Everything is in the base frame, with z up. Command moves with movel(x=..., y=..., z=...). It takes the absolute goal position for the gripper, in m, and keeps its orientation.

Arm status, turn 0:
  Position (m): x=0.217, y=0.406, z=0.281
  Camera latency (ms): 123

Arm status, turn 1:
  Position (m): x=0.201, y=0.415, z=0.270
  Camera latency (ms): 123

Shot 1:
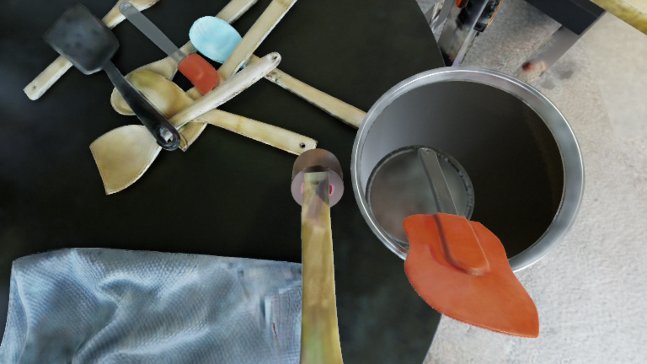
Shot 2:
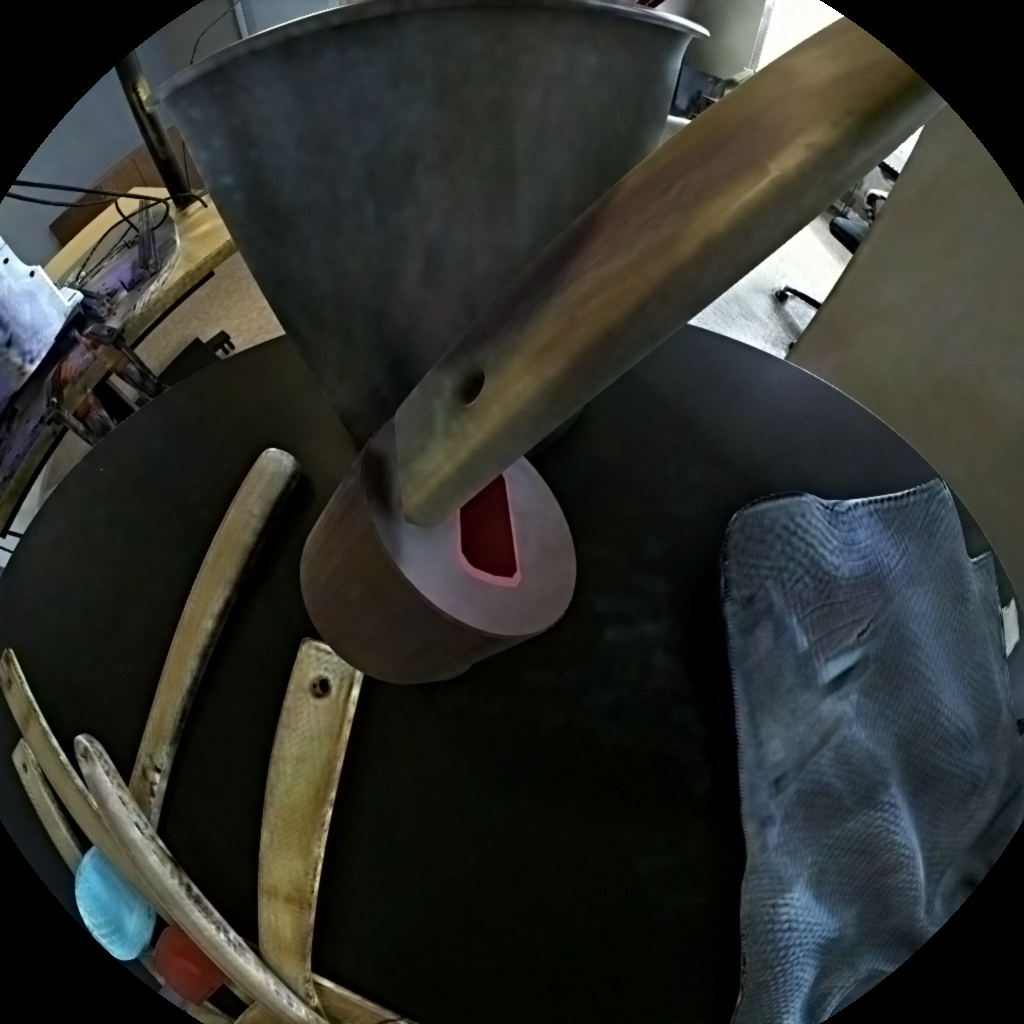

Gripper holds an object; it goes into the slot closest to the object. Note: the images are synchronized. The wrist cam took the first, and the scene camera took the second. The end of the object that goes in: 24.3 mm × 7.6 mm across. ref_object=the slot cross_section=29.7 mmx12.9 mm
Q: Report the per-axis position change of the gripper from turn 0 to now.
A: x=-0.016, y=0.009, z=-0.011
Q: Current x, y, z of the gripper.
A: x=0.201, y=0.415, z=0.270
